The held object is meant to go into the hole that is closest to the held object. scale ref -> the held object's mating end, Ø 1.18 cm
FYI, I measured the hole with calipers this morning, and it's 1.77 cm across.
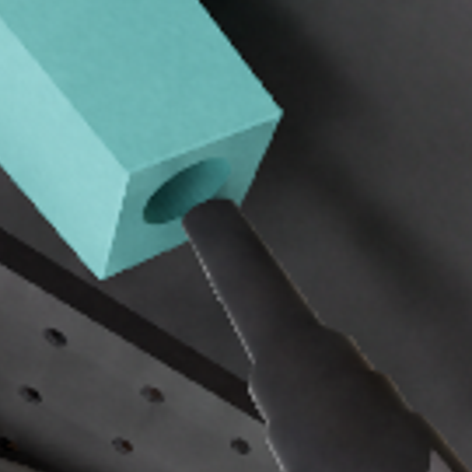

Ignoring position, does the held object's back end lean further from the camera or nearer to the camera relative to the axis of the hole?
nearer
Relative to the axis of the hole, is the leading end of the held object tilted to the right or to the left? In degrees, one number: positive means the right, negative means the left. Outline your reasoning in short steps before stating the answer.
Leading end at (210, 216)
30 mm back along its center line: (302, 367)
If it were straight, that would be at (326, 361)
The difference has a component of 22.3 px to the left
At about 5.63 px/mm, that's 22.3 / 5.63 = 4.0 mm
Its back end leans asin(4.0 / 30) = 8° that way, so its leading end points to the right
So: +8
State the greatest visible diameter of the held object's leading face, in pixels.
60 px
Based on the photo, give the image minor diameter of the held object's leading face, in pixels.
32 px
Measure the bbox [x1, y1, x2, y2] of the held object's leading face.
[181, 197, 238, 234]
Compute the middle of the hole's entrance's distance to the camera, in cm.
17.6 cm
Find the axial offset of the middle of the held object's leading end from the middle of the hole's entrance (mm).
4.8 mm
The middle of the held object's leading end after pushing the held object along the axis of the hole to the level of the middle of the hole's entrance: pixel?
(190, 191)
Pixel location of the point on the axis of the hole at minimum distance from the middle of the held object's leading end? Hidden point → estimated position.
(207, 216)
